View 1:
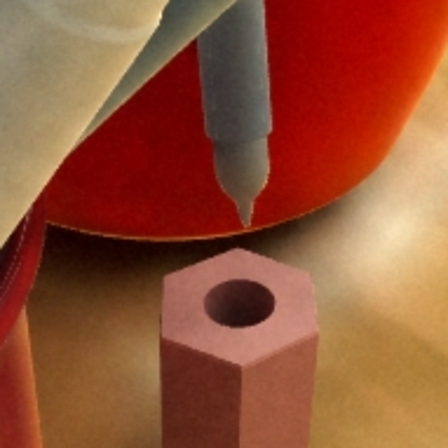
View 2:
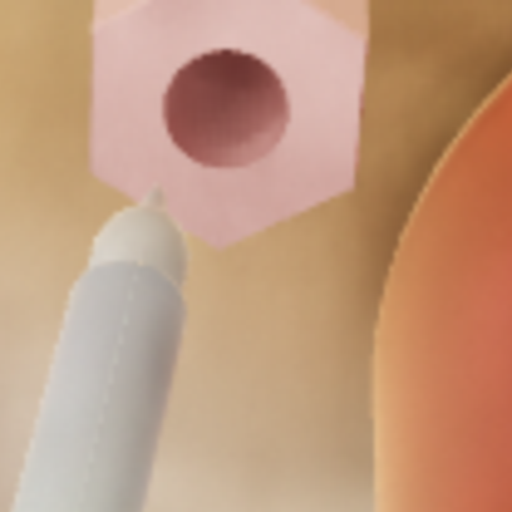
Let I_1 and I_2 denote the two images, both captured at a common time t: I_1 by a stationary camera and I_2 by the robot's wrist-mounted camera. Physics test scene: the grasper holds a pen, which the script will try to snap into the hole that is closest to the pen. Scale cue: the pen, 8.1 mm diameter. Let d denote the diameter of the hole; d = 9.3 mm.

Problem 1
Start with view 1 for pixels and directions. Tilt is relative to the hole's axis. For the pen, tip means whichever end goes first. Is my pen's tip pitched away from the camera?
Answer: No.
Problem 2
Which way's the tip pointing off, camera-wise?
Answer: Toward the camera.
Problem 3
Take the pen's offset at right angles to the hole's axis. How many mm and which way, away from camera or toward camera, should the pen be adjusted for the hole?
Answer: 5 mm toward the camera.
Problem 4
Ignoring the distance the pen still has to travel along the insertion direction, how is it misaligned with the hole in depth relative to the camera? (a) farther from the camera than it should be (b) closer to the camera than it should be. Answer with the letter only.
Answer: a
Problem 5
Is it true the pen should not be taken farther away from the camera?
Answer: Yes
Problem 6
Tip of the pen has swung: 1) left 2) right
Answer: 2
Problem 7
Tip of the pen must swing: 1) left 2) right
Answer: 1
